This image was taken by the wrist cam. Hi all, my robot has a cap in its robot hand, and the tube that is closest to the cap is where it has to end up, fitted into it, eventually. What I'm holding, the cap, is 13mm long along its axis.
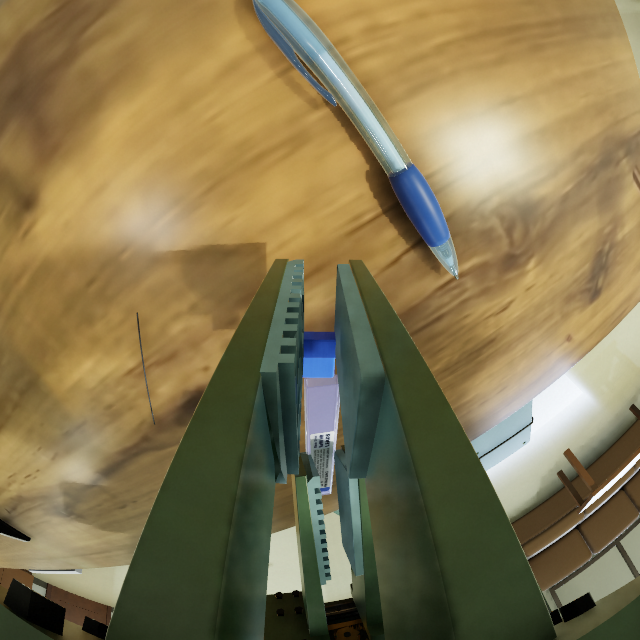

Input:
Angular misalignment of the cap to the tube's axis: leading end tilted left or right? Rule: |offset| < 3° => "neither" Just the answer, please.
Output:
neither
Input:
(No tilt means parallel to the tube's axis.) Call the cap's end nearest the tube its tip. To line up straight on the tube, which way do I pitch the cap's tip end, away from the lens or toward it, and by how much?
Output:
Away from the lens, 4°
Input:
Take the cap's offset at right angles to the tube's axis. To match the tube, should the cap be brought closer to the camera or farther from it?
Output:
Farther
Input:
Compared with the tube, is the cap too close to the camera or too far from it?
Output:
Too close
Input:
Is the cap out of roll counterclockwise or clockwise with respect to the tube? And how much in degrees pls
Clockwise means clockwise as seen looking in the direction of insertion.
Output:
10° clockwise
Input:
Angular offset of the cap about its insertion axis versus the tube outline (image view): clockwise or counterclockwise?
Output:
clockwise
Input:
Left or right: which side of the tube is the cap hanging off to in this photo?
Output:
left
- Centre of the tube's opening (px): (322, 381)
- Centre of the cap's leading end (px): (317, 374)
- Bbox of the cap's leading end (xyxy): [300, 370, 334, 378]
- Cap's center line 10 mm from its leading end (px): (317, 344)
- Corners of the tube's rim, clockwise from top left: (305, 378), (336, 375), (339, 383), (307, 387)
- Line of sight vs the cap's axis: 53°
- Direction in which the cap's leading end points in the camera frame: [-0.02, 0.89, 0.46]
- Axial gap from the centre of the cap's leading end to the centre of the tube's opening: 4.2 mm
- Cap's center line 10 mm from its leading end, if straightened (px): (317, 345)
